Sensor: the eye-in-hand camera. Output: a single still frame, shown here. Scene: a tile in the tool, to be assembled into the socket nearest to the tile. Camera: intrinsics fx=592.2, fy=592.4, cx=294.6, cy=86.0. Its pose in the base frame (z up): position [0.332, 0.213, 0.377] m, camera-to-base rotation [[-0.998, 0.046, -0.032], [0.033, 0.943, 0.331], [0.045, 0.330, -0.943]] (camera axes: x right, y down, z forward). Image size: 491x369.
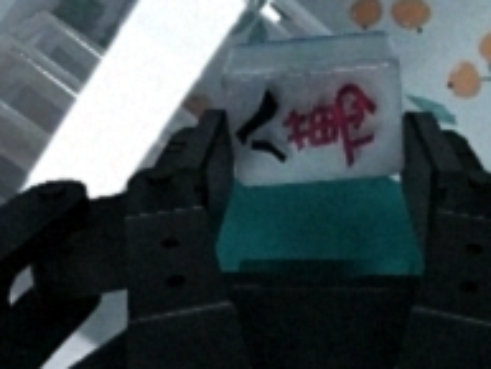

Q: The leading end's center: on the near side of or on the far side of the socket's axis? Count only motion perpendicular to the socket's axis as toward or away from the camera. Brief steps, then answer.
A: Leading end at [320, 162], socket at [331, 290]
Gap along the axis ≈ 25.7 mm
Pushed straight in, it lands at [317, 242]
Its miss has a component of 46.6 px to the far side
Scale that way ≈ 2.23 px/mm
Offset = 46.6 / 2.23 = 20.9 mm
Final answer: far side
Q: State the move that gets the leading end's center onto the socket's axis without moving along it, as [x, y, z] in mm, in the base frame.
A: [-2.0, 0.1, 21.3]
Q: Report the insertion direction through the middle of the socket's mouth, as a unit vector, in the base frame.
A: [0.06, 1.00, 0.00]
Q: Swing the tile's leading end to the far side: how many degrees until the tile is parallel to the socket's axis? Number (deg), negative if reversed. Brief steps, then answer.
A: If it were straight, the tile would be seen about 64° from end-on
It's seen about 59° from end-on
Its rear end leans 64 - 59 = 5° to the near side, so its leading end points to the far side
Final answer: -5
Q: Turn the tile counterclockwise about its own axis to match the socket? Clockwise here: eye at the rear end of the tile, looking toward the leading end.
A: yes
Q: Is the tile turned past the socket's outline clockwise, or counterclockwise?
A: clockwise
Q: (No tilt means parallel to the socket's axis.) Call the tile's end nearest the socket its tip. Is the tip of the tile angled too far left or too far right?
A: Too far right
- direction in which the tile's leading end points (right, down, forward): [0.11, 0.91, 0.40]
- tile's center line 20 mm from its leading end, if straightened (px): [324, 94]
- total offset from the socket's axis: 21.4 mm
